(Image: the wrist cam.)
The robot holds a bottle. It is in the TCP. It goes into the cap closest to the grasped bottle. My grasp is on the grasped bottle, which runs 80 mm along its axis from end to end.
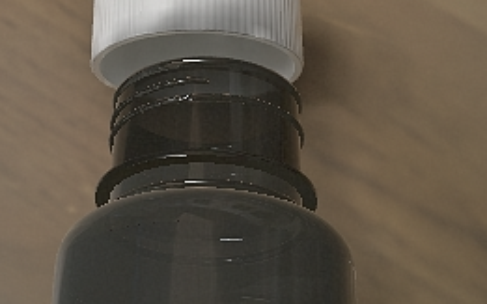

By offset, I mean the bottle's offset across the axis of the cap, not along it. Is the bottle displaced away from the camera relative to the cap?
Yes

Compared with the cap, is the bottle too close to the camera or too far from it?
Too far

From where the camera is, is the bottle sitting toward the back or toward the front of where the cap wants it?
back

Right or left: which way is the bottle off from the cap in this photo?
It's off to the right.

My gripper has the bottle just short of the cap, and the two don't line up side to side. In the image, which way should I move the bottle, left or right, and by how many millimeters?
Left, 1.8 mm

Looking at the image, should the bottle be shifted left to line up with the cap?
Yes

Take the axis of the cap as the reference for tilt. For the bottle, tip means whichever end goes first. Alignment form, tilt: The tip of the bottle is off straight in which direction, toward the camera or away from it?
The tip is off straight by 10° away from the camera.

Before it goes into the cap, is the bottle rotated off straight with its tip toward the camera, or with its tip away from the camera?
It's rotated with its tip away from the camera.
